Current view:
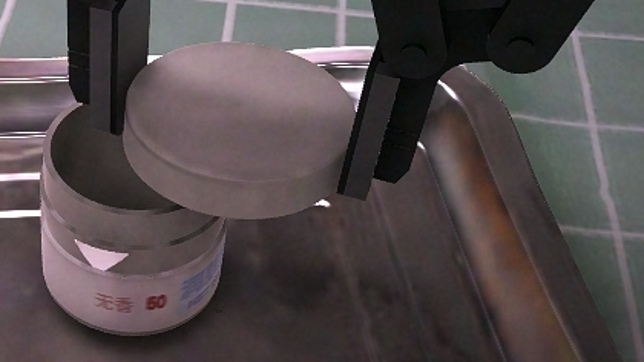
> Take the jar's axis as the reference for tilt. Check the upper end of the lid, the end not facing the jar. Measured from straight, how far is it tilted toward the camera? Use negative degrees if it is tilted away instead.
-3.4°
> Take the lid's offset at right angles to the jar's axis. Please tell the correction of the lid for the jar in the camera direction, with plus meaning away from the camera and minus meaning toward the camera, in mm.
+1 mm
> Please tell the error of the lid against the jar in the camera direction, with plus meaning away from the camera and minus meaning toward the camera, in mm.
-1 mm
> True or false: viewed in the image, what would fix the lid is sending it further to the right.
False
